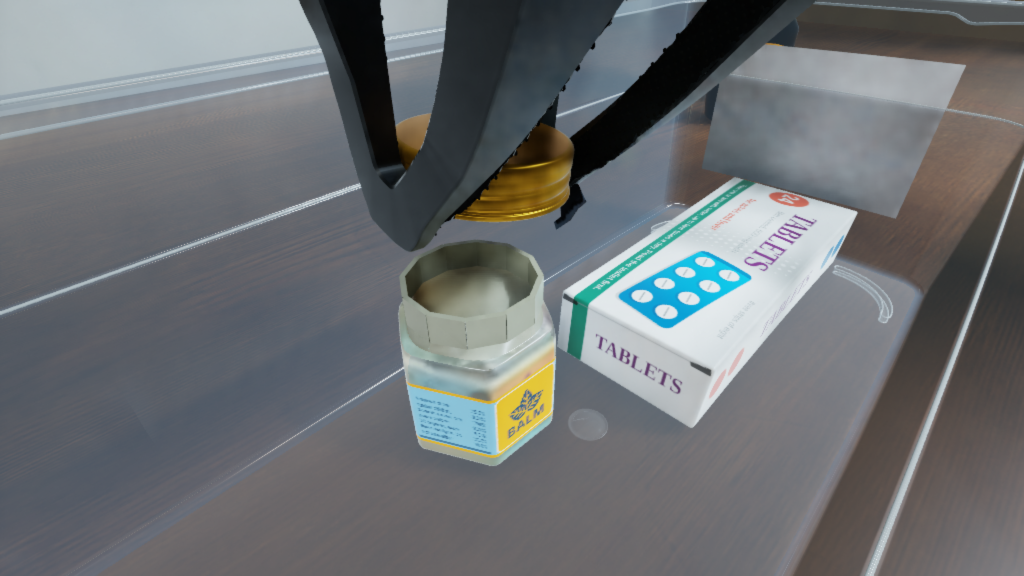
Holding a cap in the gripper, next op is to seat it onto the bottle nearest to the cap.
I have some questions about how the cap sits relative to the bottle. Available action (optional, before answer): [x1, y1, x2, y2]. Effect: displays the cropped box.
[320, 70, 640, 390]
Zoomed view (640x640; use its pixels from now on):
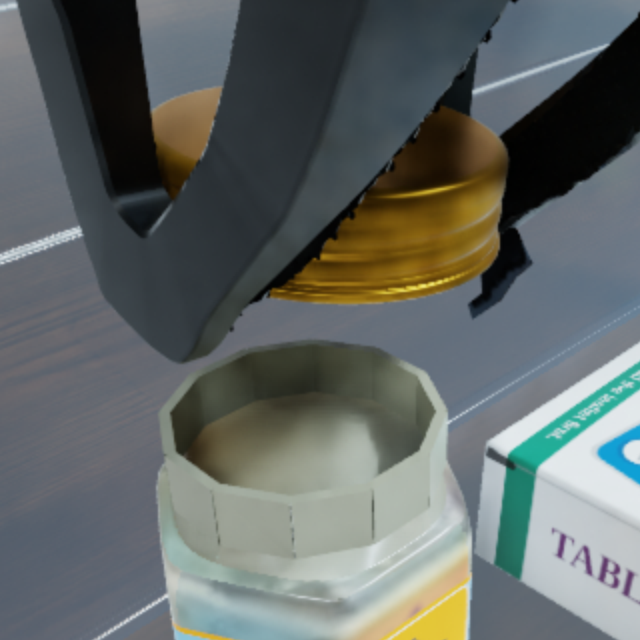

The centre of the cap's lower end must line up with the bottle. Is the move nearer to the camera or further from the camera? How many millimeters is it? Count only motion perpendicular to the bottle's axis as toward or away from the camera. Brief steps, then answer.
Leading end at (321, 227), bottle at (302, 411)
Gap along the axis ≈ 21.3 mm
Pushed straight on, it lands at (330, 383)
Its miss has a component of 26.5 px further from the camera
Scale that way ≈ 4.38 px/mm
Offset = 26.5 / 4.38 = 6.1 mm
So: 6.1 mm nearer

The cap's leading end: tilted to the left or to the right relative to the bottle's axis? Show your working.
Leading end at (321, 227)
10 mm back along its center line: (326, 141)
If it were straight, that would be at (317, 142)
The difference has a component of 9.6 px to the right
At about 9.13 px/mm, that's 9.6 / 9.13 = 1.1 mm
Its back end leans asin(1.1 / 10) = 6° that way, so its leading end points to the left
So: Left

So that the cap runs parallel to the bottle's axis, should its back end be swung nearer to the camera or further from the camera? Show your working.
If it were straight, the cap would be seen about 66° from end-on
It's seen about 68° from end-on
Its back end leans 68 - 66 = 2° further from the camera, so its leading end points nearer to the camera
So: Nearer

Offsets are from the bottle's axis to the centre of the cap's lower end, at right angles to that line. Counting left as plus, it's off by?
-3.7 mm

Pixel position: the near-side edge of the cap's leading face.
(330, 306)

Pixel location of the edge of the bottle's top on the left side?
(158, 420)

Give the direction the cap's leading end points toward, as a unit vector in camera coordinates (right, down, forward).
[-0.09, 0.83, 0.54]
